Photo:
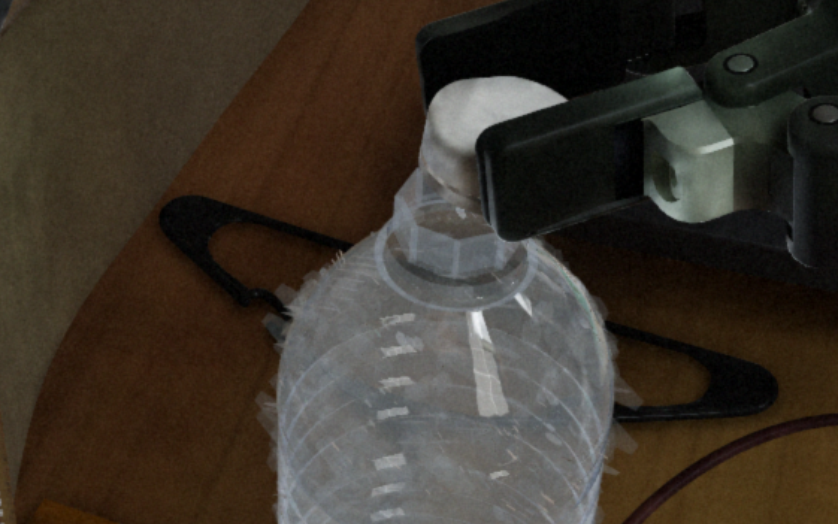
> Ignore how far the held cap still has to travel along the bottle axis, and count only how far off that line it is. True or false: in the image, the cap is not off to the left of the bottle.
True

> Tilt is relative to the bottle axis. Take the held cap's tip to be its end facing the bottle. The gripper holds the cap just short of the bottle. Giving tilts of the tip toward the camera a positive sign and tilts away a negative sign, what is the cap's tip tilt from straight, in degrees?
+5°

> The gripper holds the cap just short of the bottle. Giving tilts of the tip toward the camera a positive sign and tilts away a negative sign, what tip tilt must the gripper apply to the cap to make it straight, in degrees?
-5°

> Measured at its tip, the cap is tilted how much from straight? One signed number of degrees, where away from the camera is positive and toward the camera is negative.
-5°

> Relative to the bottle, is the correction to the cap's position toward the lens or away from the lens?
Toward the lens

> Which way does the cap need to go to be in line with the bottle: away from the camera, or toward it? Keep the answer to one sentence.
It needs to go toward the camera.

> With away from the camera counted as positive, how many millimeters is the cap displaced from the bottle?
6.1 mm

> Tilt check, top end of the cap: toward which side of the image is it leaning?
Right

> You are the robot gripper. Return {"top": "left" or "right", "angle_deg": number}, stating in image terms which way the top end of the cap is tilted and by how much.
{"top": "right", "angle_deg": 4}

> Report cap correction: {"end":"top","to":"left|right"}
{"end":"top","to":"left"}
